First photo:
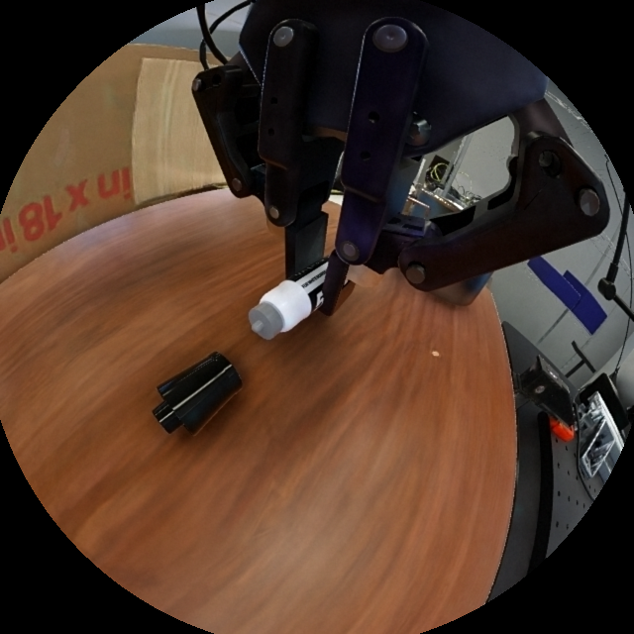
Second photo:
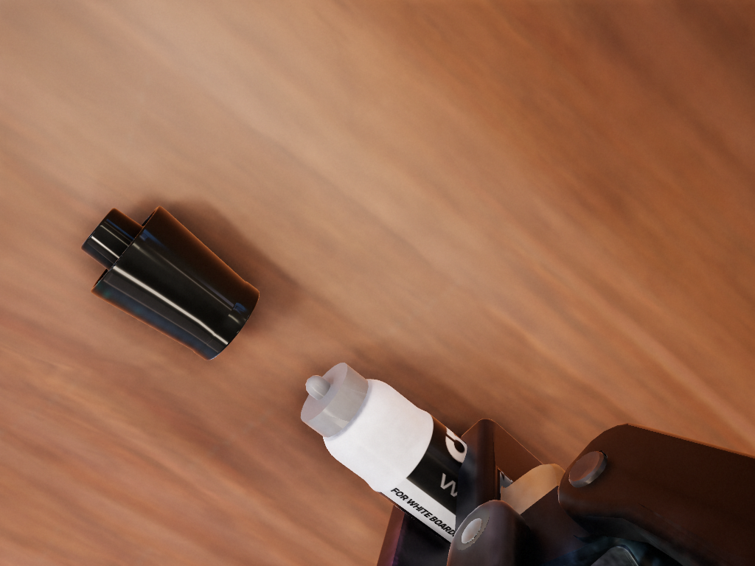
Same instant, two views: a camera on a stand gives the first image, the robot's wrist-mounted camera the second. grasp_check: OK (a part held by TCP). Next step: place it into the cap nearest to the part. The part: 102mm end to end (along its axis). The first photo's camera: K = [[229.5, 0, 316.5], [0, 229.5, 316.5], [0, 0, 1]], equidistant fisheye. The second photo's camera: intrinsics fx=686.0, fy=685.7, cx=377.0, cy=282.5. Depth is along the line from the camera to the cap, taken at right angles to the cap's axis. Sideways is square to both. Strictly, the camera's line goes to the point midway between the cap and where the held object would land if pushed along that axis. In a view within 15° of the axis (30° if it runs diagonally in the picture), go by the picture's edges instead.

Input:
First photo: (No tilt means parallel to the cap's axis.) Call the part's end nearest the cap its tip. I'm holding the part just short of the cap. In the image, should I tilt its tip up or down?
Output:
Up

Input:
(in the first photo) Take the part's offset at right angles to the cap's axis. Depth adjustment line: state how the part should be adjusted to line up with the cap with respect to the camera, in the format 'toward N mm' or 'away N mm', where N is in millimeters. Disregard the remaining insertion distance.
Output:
away 3.5 mm

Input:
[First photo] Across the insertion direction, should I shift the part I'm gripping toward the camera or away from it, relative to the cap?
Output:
I should shift it away from the camera.

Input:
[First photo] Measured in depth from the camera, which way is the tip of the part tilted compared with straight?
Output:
Away from the camera

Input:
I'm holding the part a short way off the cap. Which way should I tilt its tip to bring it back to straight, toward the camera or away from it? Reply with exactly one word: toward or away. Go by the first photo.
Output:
toward

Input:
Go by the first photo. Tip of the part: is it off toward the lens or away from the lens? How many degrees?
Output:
Away from the lens, 3°

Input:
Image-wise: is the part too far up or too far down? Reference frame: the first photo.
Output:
Too far up
